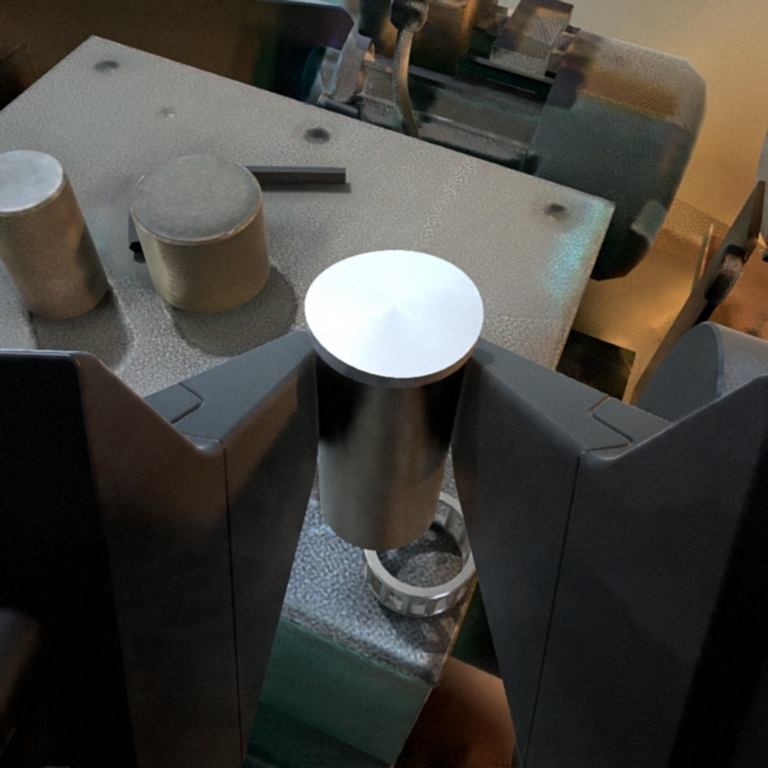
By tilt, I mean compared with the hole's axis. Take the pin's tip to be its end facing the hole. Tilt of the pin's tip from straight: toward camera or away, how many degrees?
Toward, 5°
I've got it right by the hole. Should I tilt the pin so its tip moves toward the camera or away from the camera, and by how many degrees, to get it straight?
Tip away from the camera, 5°
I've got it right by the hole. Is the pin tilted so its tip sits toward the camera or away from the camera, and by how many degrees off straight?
Tip toward the camera, 5°
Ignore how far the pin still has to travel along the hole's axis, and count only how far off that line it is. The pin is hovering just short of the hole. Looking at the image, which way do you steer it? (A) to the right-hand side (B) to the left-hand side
A
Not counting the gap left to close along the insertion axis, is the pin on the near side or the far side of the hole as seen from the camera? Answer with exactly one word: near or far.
near
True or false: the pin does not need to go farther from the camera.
False
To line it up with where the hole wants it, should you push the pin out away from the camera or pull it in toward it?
Push out
